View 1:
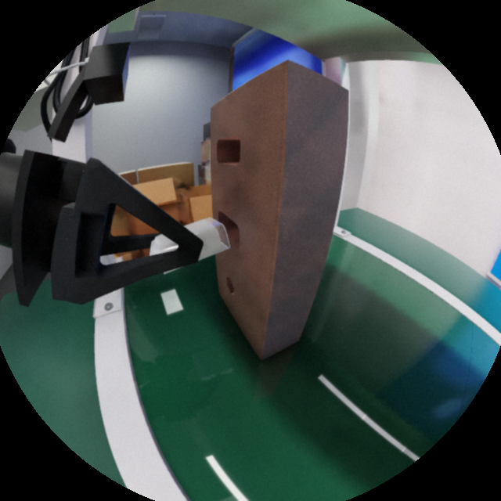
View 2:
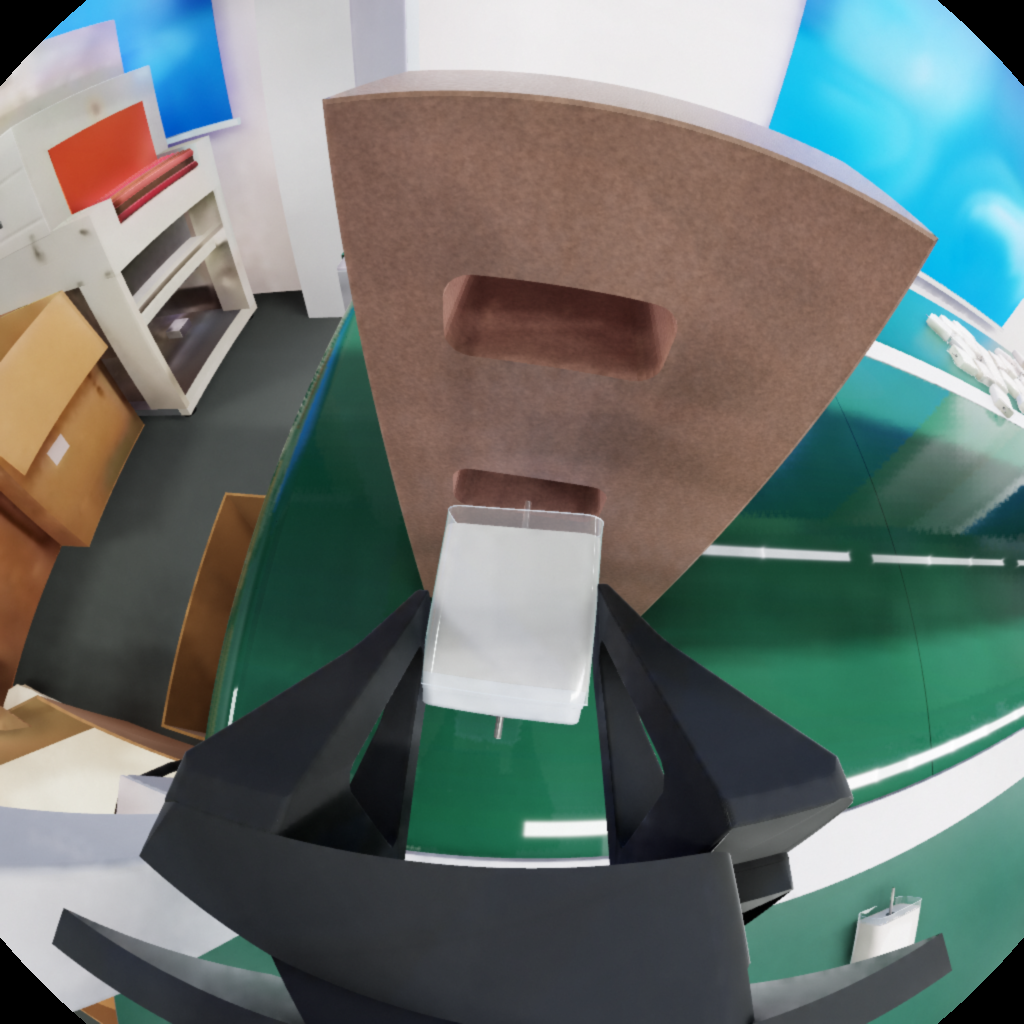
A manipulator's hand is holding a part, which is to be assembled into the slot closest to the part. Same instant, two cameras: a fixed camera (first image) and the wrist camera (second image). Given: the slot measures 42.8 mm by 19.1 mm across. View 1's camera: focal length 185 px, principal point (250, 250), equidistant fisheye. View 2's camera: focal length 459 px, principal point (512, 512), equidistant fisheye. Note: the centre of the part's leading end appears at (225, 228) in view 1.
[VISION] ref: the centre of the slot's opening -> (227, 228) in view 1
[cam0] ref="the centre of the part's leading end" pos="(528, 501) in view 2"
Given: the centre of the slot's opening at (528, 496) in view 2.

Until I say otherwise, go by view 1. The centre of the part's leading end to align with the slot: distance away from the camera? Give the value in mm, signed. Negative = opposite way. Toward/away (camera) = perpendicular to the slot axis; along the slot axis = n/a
0

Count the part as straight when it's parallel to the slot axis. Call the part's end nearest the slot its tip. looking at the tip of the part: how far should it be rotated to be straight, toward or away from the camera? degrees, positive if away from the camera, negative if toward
+3°

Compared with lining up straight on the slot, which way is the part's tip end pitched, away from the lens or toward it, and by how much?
Toward the lens, 3°

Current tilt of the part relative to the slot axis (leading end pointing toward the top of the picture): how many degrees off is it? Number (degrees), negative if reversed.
8

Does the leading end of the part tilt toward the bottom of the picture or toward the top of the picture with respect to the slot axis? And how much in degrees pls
8° up

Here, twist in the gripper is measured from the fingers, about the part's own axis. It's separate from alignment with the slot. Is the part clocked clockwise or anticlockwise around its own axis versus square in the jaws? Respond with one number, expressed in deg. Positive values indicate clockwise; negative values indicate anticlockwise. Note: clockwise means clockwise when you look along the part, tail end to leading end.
-7

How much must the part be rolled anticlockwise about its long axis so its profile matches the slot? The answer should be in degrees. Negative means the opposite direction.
-10

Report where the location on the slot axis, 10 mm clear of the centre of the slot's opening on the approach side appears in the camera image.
(215, 230)

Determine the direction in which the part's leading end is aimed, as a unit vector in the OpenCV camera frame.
[0.87, -0.35, 0.34]

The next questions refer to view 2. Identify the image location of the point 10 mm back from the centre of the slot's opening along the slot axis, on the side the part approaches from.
(524, 527)

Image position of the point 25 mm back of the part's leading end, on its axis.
(517, 589)

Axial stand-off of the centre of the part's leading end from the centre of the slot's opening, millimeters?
2 mm

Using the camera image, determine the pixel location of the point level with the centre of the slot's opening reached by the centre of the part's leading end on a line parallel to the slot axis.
(529, 496)

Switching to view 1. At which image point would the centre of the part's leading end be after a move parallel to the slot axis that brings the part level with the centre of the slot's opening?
(227, 228)

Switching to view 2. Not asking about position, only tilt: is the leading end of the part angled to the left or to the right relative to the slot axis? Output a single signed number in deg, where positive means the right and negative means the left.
0
